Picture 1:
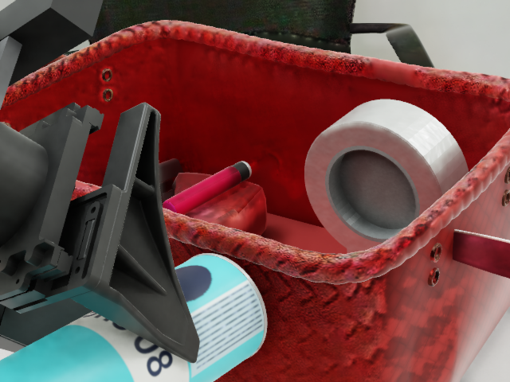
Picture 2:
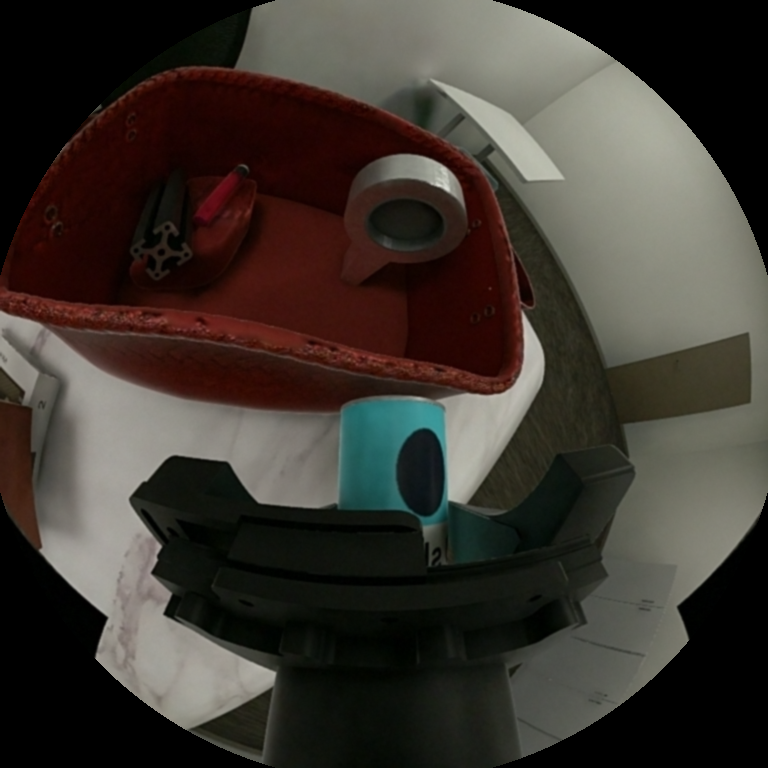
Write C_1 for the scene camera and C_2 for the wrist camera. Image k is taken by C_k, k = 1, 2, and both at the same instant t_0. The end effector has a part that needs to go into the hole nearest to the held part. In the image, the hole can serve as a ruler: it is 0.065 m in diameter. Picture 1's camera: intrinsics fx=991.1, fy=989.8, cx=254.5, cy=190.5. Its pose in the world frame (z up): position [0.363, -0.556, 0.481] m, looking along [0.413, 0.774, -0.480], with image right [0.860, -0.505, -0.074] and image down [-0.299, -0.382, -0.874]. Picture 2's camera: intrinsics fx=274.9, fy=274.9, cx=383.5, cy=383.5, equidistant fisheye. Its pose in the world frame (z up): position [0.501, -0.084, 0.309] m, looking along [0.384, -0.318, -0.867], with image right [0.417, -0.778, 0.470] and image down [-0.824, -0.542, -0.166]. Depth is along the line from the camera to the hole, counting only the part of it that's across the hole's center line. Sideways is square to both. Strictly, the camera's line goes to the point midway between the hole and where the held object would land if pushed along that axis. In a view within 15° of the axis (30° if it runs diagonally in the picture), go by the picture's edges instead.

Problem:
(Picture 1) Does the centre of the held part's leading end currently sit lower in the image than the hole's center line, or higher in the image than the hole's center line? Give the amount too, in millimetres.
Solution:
8.1 mm higher
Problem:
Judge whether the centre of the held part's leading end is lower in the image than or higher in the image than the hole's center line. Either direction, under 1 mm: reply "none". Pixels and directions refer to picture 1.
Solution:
Higher
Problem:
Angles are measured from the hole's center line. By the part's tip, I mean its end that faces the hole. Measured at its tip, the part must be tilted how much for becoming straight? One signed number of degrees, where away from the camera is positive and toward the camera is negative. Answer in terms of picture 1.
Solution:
-6°
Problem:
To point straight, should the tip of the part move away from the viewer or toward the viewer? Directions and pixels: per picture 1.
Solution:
toward
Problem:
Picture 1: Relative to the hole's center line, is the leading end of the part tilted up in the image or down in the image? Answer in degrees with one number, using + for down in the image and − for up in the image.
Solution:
7
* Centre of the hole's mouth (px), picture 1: x=371, y=195
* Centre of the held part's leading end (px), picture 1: x=221, y=306
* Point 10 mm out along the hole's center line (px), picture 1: x=363, y=201
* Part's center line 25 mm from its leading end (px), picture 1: x=191, y=324
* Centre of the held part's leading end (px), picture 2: x=393, y=411
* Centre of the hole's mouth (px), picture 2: x=405, y=227
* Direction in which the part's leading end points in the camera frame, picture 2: [0.01, -0.94, 0.35]
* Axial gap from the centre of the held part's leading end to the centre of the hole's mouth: 154.8 mm
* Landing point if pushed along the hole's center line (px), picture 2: x=401, y=221
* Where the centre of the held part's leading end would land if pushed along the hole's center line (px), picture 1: x=361, y=186
